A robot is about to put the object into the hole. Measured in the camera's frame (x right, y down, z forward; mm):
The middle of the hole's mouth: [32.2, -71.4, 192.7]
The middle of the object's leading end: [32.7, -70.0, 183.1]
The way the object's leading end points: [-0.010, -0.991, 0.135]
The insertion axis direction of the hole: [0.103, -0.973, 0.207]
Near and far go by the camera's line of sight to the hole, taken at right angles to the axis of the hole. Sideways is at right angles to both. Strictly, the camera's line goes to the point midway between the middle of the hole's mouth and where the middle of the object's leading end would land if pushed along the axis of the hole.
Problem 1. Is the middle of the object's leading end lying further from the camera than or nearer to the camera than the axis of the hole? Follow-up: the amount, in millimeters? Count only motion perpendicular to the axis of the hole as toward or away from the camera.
8.9 mm nearer
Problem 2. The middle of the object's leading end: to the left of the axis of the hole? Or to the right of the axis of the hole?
right
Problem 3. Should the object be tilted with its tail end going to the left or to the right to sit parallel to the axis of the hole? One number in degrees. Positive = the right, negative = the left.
-6
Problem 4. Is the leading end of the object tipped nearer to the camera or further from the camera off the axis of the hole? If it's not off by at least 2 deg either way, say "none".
nearer
